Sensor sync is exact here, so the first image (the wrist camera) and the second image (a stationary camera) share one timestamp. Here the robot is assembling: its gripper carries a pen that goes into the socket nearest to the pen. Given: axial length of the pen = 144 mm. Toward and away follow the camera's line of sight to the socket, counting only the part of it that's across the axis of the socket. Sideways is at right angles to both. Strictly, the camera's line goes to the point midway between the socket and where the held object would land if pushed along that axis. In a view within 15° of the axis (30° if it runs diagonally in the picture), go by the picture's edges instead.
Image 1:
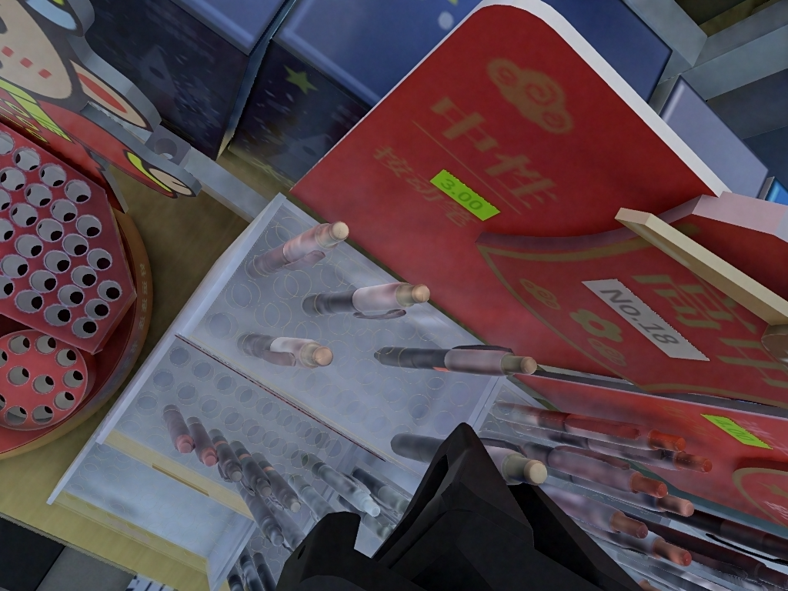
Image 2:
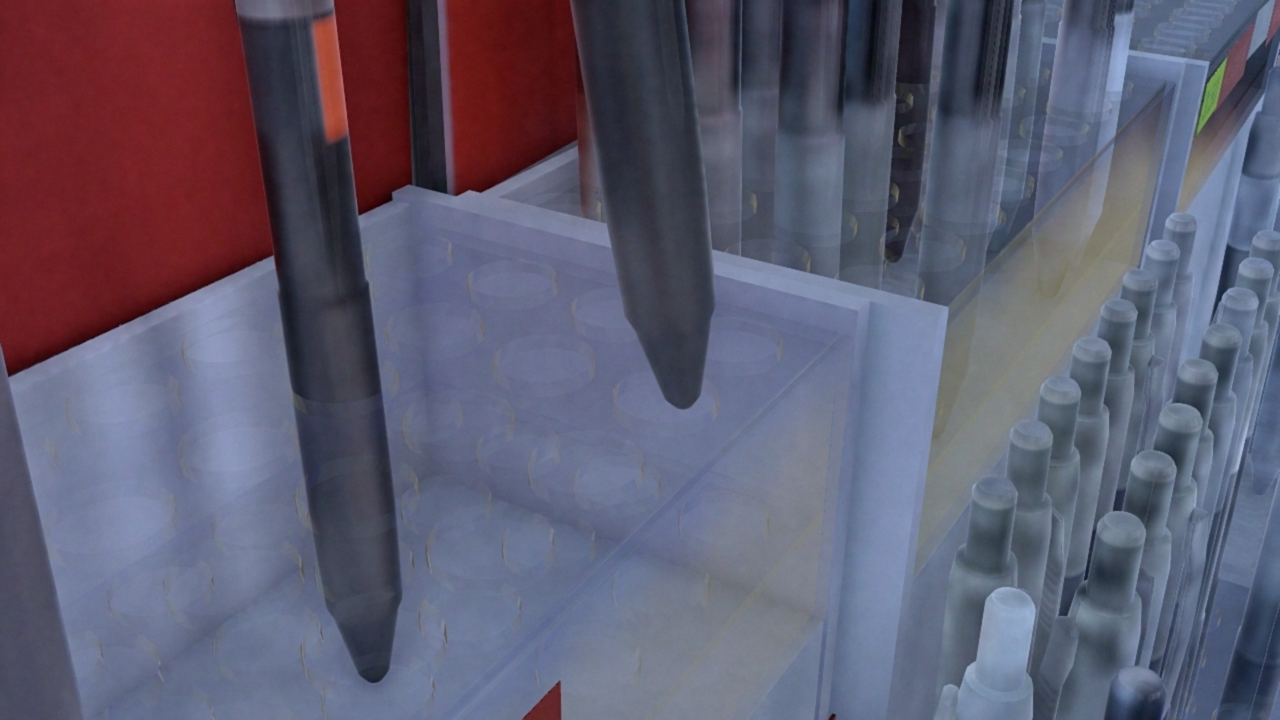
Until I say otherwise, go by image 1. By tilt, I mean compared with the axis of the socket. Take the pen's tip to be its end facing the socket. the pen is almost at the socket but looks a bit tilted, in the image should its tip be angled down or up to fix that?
its tip should be angled up.
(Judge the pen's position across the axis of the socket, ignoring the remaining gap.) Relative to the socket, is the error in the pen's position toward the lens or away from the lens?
Toward the lens
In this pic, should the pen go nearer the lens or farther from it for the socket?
Farther
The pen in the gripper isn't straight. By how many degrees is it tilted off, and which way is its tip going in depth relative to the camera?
10°, tip away from the camera
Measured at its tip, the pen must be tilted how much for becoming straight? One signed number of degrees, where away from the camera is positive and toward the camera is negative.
-10°
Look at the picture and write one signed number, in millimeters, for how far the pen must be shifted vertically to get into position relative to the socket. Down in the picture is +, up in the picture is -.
-4.2 mm
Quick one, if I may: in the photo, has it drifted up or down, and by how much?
Down, 4.2 mm
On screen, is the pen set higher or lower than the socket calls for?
lower
